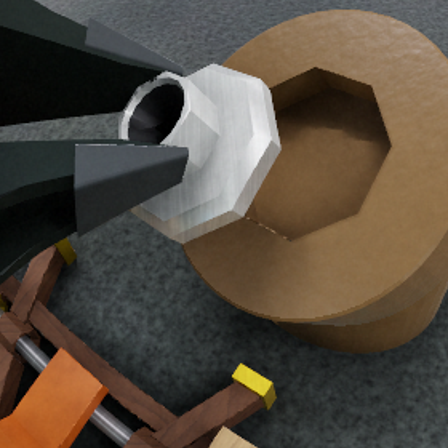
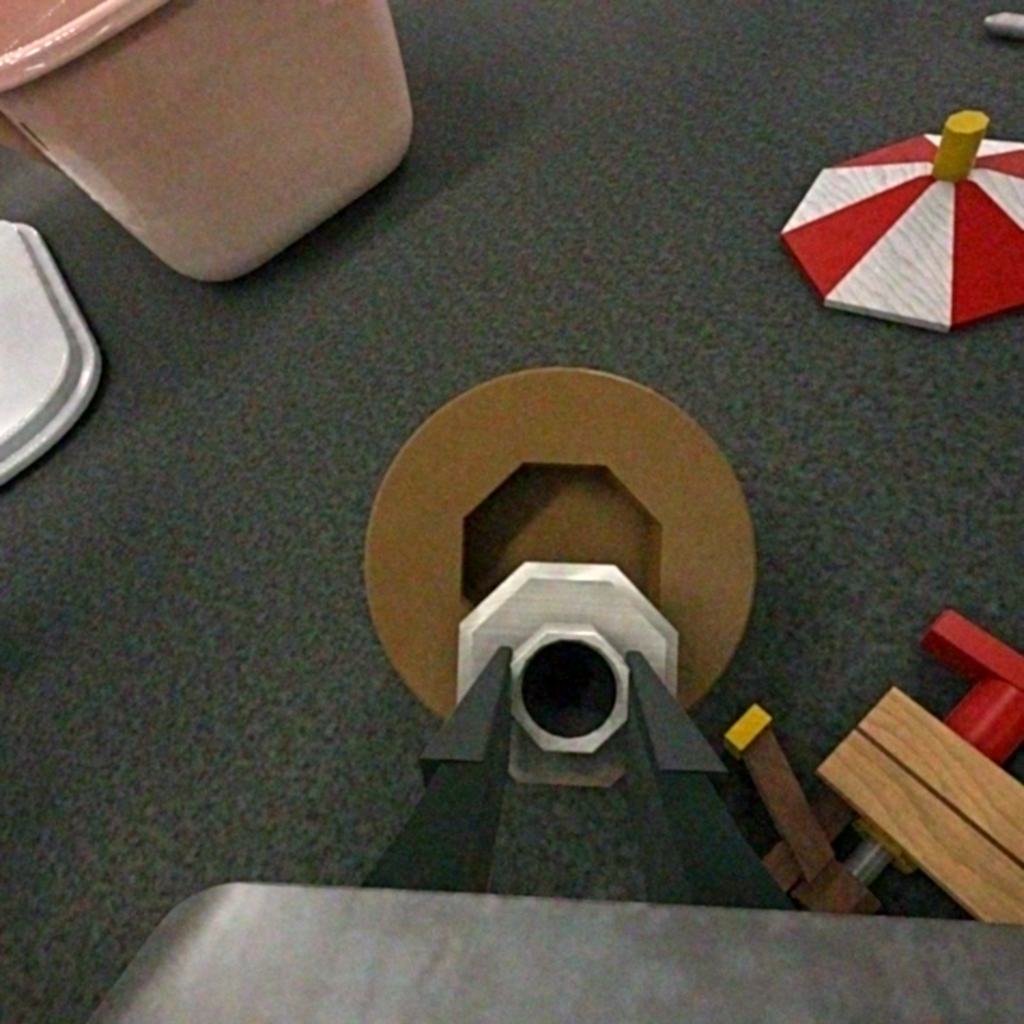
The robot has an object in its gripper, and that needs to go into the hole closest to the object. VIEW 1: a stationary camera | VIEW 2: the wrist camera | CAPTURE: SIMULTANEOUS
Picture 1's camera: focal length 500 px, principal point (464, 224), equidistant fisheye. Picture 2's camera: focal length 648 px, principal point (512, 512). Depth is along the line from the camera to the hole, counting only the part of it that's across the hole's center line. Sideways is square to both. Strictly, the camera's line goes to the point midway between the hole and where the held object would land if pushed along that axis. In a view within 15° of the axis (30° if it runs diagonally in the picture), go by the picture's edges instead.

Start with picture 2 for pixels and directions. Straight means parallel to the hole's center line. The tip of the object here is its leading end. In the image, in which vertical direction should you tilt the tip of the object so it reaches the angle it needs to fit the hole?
Up

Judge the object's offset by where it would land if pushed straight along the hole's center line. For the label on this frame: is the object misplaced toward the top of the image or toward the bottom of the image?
Bottom

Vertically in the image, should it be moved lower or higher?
Higher

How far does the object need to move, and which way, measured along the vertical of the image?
21.7 mm toward the top

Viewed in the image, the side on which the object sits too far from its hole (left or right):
Left

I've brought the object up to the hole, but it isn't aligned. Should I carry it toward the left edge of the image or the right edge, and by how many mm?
The right edge, 0.9 mm

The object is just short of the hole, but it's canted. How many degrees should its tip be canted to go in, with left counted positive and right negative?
+3.7°
